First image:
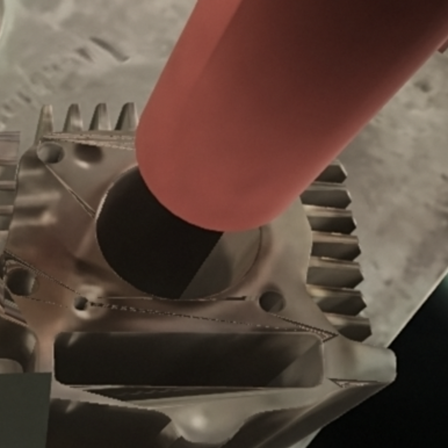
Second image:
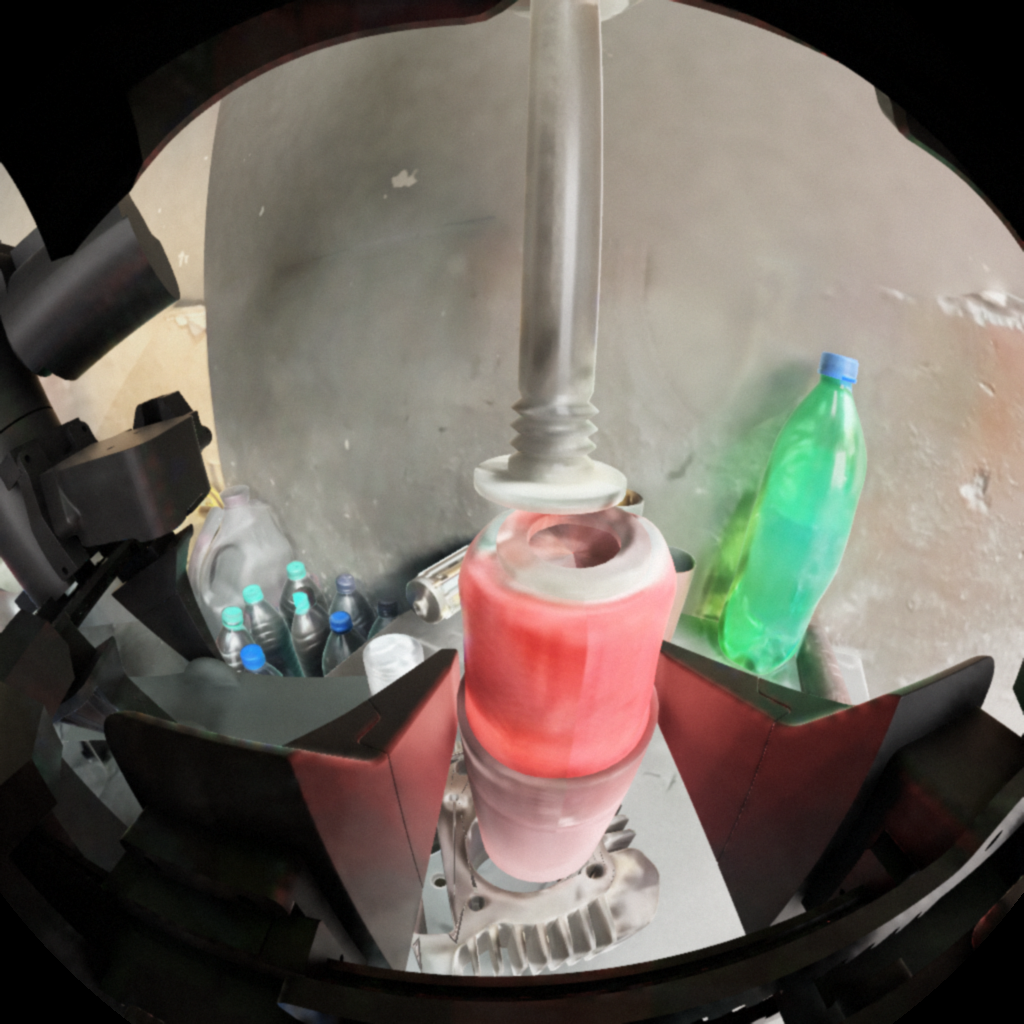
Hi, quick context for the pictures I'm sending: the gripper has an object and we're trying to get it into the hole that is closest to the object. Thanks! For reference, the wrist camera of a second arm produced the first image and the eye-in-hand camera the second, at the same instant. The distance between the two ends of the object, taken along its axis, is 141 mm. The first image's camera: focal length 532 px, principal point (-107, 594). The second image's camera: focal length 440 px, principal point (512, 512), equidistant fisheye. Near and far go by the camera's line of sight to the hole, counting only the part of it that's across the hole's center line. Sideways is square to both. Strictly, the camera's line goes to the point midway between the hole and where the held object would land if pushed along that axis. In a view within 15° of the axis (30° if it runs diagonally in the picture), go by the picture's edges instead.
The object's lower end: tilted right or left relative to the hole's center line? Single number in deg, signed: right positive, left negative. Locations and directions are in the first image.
-6
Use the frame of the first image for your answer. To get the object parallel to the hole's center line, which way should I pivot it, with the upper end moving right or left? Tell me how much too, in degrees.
6 degrees left
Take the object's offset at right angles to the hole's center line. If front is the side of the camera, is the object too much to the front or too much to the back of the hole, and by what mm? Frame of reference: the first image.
Too much to the back, 6 mm.
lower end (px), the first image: (220, 151)
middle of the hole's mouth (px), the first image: (178, 227)
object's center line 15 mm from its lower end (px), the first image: (262, 91)
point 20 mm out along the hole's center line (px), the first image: (216, 160)
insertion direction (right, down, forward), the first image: [0.03, 0.18, 0.98]
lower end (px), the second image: (539, 829)
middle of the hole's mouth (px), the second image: (523, 843)
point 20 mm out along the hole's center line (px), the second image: (526, 825)
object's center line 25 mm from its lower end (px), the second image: (543, 808)
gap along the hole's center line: 18 mm
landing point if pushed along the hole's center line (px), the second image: (536, 845)
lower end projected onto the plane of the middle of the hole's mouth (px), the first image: (185, 212)
